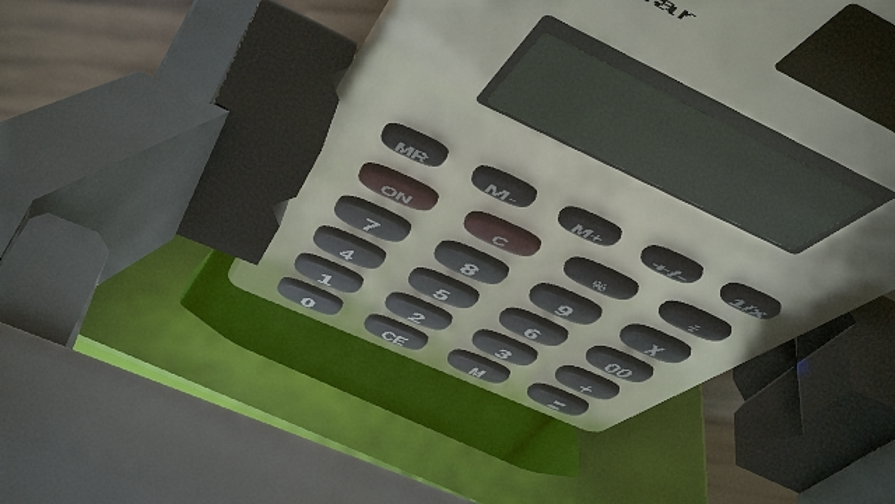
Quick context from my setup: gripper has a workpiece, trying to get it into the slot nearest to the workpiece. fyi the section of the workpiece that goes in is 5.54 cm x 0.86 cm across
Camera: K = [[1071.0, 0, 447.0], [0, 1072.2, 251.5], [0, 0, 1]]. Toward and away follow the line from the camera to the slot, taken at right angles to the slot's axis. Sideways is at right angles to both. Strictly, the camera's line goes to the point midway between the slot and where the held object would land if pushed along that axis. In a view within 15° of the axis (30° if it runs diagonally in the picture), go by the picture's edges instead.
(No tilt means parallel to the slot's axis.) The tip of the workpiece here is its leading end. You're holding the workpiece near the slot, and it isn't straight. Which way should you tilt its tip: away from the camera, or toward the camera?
toward
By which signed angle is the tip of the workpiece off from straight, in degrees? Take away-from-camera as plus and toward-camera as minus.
+14.1°
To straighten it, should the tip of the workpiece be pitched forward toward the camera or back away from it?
The tip should be pitched forward toward the camera.
